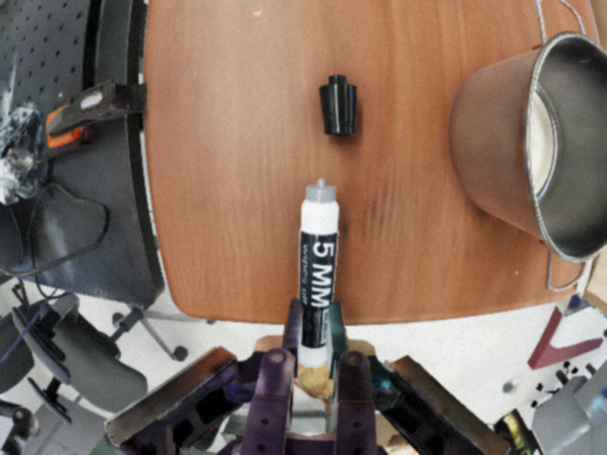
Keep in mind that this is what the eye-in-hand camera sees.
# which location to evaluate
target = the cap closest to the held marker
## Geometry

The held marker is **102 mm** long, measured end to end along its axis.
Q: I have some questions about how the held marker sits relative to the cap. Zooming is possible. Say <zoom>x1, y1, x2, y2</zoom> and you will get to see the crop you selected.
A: <zoom>220, 110, 400, 290</zoom>
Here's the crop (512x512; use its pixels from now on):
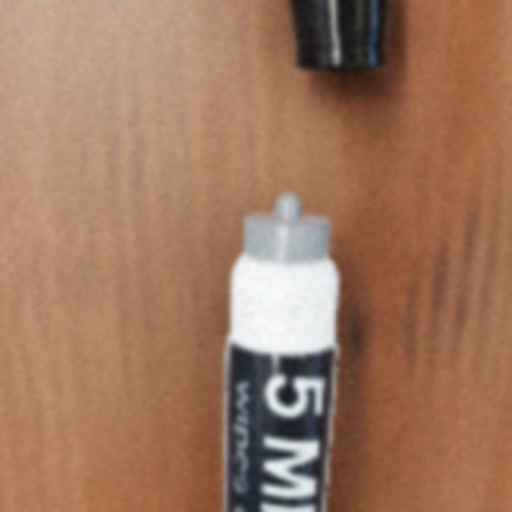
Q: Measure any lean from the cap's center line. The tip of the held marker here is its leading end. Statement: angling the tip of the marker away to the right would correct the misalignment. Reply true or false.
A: false
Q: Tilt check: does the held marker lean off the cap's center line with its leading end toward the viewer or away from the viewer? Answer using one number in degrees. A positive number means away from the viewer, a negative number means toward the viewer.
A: 1
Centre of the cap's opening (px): (341, 68)
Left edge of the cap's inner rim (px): (299, 69)
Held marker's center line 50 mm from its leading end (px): (275, 487)
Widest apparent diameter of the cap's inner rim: 83 px
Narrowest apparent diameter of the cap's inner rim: 2 px
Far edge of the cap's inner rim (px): (340, 69)
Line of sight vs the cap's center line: 88°
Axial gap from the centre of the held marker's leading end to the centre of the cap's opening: 19.3 mm
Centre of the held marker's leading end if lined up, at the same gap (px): (345, 181)
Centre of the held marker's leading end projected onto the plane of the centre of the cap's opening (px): (284, 67)
